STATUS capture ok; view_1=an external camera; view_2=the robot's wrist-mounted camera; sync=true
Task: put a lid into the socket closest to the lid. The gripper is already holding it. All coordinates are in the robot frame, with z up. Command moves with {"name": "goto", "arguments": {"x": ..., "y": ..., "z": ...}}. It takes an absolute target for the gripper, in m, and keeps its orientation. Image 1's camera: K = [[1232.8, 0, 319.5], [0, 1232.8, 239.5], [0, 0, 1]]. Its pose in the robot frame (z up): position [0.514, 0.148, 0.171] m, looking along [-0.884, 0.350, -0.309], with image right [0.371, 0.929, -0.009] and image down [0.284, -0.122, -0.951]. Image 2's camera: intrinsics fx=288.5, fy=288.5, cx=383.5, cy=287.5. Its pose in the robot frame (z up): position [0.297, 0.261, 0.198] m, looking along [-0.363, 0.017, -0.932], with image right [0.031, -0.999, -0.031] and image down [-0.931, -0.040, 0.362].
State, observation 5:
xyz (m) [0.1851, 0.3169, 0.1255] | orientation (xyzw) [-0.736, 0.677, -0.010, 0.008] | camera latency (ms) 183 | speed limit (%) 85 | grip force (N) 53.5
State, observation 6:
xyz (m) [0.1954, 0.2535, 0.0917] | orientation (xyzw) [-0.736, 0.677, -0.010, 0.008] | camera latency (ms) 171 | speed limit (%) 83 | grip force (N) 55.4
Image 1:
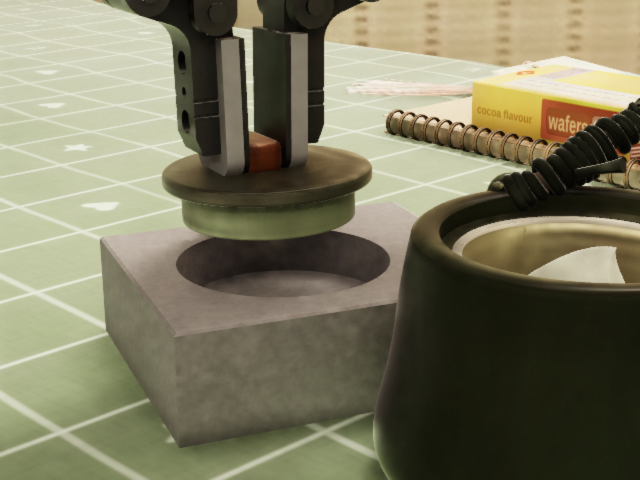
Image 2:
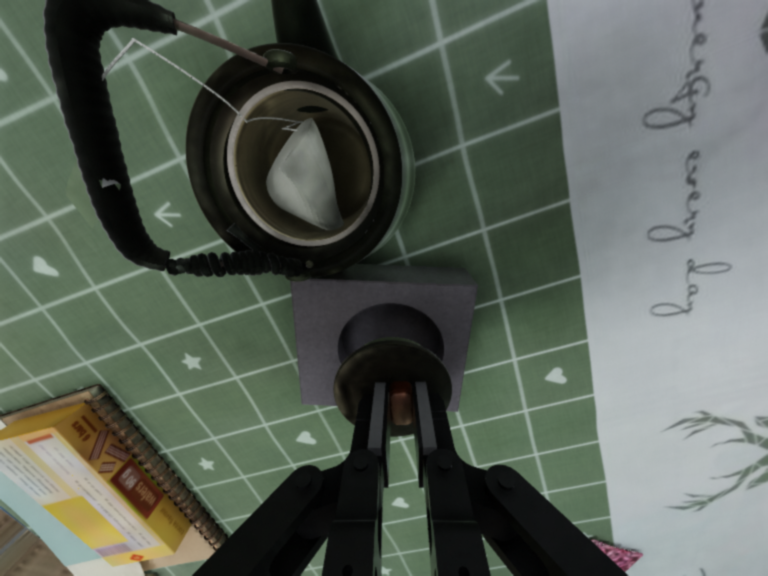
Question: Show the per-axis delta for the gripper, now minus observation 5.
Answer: [0.0103, -0.0634, -0.0338]

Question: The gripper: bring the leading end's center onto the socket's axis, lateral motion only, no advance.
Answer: {"name": "goto", "arguments": {"x": 0.2031, "y": 0.2548, "z": 0.0917}}

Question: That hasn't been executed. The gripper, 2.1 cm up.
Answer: {"name": "goto", "arguments": {"x": 0.1954, "y": 0.2535, "z": 0.1127}}
